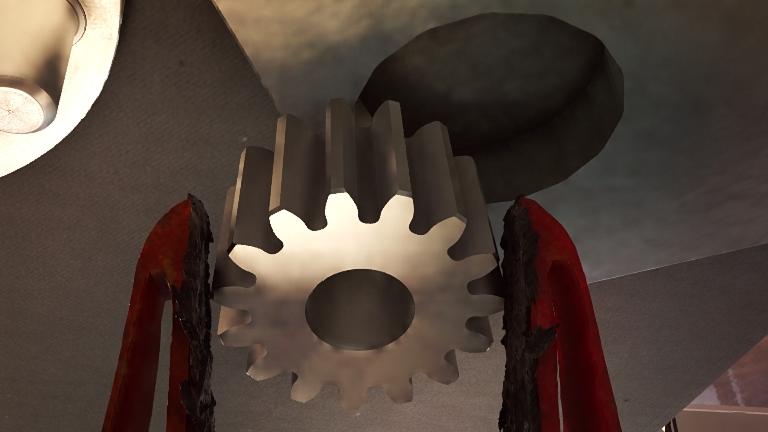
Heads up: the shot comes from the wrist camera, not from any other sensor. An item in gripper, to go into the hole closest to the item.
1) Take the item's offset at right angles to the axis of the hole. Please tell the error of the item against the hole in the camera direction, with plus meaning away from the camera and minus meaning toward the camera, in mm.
+2.6 mm
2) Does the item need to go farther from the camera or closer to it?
Closer to the camera, by 2.6 mm.
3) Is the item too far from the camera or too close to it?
Too far from the camera, by 2.6 mm.
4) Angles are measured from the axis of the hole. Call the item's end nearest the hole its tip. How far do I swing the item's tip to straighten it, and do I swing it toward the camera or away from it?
16.0°, toward the camera
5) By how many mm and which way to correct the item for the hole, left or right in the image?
24.0 mm right
